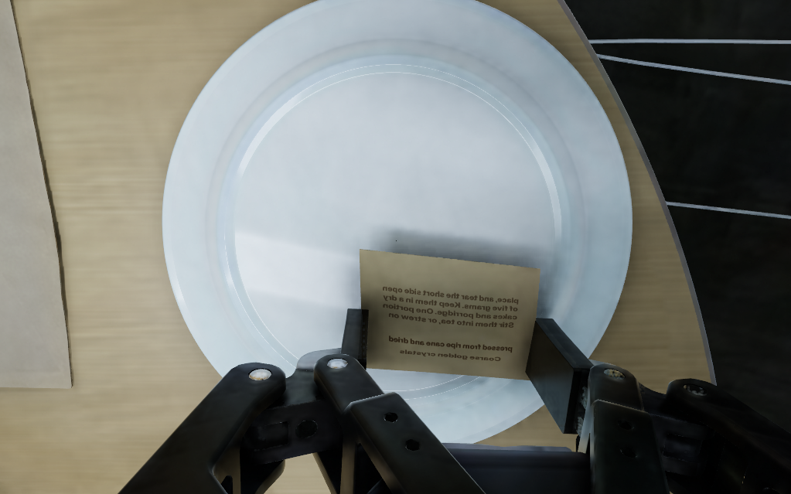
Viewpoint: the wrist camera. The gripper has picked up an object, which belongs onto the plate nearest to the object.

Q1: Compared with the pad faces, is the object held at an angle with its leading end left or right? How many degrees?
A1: Right, 2 degrees

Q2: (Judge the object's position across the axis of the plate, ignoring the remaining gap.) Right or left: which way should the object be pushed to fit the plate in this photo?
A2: It should be pushed to the left.

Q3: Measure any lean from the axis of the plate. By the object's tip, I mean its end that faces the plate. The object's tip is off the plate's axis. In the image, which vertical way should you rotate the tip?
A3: Down

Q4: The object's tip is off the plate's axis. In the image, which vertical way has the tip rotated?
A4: Up

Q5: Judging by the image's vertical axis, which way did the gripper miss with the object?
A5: Down

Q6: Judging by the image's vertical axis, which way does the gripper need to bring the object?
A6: Up
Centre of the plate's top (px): (391, 239)
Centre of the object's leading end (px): (445, 316)
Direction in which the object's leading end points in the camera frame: [-0.01, -0.37, 0.93]

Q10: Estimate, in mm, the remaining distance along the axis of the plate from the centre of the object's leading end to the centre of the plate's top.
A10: Can't tell exactly from nearly end-on: probably 13 to 31 mm. A side view would settle it.
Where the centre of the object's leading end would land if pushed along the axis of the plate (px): (442, 304)
